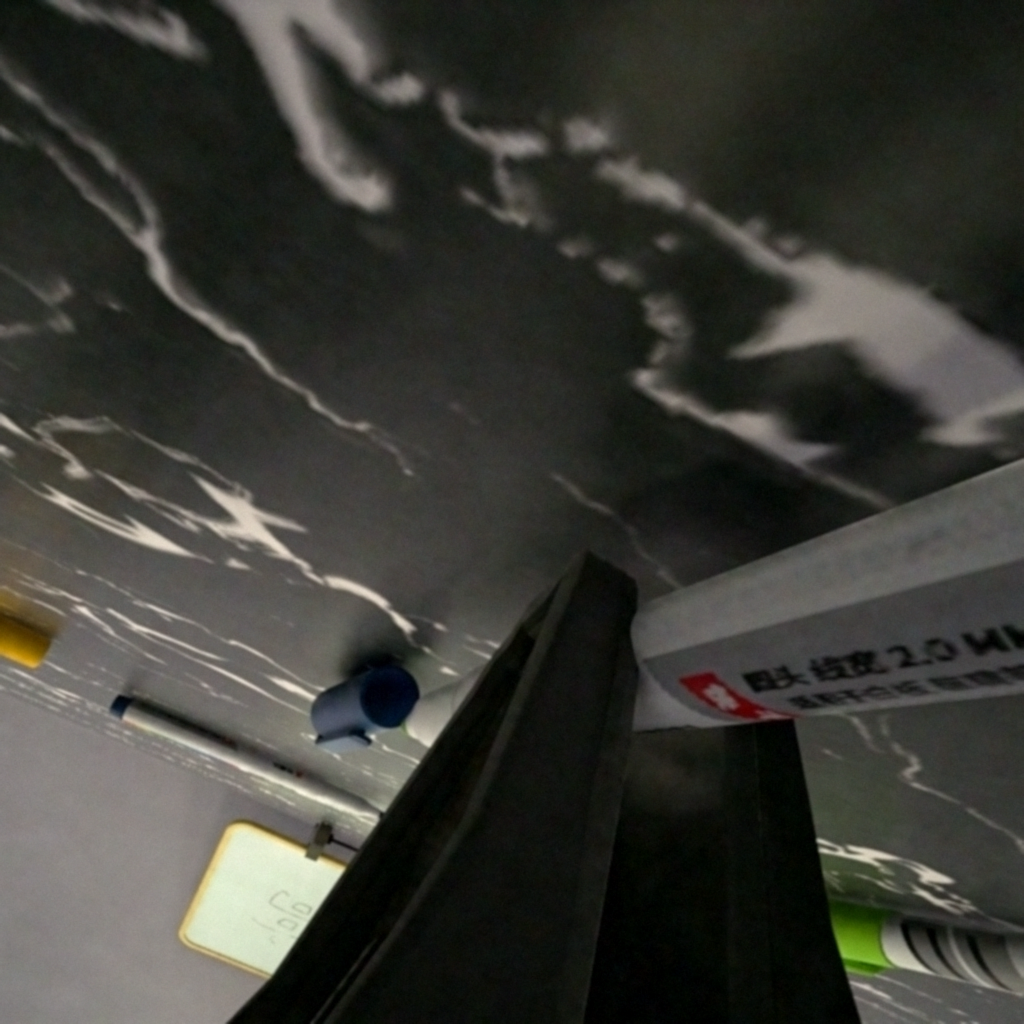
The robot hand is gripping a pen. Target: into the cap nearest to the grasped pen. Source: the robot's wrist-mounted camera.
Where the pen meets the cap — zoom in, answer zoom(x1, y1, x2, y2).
zoom(270, 600, 520, 850)
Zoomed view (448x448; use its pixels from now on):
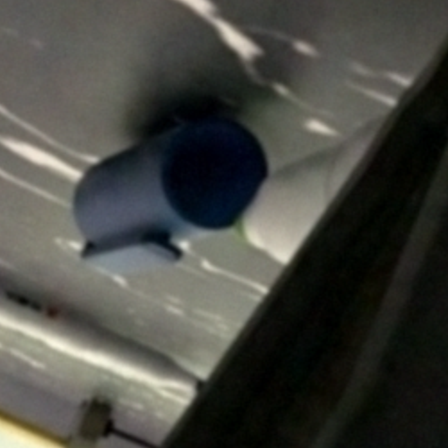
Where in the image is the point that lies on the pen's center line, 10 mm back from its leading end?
(275, 220)
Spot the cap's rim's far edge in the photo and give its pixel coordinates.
(261, 160)
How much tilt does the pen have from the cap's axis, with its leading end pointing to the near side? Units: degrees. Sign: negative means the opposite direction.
-0.6
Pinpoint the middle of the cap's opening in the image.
(216, 173)
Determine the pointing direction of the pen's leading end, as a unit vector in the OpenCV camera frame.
[-0.39, 0.29, 0.87]
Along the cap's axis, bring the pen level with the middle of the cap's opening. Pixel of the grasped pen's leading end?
(196, 238)
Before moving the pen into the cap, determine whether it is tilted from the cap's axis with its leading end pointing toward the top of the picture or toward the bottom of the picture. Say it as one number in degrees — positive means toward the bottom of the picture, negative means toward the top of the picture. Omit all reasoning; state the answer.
0.4
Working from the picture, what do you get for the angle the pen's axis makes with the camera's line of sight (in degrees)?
16.5
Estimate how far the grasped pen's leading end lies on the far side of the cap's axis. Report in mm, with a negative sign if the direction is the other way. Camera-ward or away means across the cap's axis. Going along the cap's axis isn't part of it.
-3
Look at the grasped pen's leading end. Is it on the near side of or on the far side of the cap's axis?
near side
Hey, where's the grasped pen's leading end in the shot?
(240, 229)
